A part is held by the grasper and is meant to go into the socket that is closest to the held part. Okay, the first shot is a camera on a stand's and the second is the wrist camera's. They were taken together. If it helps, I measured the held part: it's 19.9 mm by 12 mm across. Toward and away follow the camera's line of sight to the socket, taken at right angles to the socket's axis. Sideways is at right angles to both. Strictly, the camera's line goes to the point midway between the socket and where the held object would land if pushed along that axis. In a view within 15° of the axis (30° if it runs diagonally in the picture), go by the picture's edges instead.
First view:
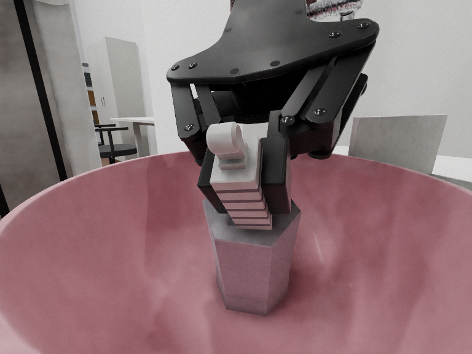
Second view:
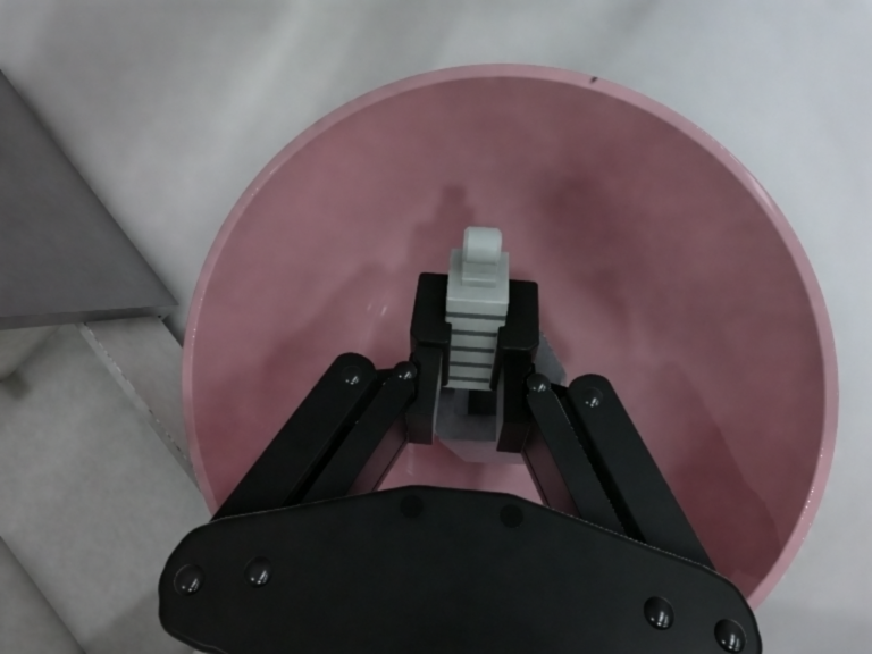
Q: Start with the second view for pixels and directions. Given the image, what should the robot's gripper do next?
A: Tilt the part's back end 17° left and 14° to the near side, pivoting on its leading end. Shift the part 1 mm right and 4 mm to the near side. Then guide it straight in.
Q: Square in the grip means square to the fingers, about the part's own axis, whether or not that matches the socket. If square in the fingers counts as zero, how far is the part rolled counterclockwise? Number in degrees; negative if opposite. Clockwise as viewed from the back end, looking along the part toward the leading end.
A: 1
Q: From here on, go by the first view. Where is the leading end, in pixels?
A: (256, 203)
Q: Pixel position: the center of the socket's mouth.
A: (249, 205)
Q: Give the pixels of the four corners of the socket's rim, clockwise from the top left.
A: (237, 185), (269, 188), (264, 229), (227, 225)
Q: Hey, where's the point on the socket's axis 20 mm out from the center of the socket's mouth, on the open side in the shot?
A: (248, 164)
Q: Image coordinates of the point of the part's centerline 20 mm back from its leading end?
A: (242, 174)
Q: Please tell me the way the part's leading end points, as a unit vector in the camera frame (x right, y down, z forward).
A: [0.28, 0.51, 0.81]
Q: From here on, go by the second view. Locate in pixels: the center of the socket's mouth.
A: (483, 371)
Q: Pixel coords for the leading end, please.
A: (469, 353)
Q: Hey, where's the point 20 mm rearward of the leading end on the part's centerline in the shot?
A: (475, 299)
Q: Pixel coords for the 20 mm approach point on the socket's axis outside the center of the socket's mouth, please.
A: (473, 347)
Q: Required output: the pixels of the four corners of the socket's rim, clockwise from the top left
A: (458, 328), (513, 329), (510, 416), (453, 413)
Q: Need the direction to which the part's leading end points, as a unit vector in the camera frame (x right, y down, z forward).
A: [-0.02, 0.61, 0.80]
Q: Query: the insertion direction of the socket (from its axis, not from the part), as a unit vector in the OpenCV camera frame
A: [0.18, 0.31, 0.93]
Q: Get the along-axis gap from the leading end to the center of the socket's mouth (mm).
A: 5
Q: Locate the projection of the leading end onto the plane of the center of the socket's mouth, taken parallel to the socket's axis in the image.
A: (472, 359)
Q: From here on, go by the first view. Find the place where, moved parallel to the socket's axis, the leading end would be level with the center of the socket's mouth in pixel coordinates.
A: (256, 211)
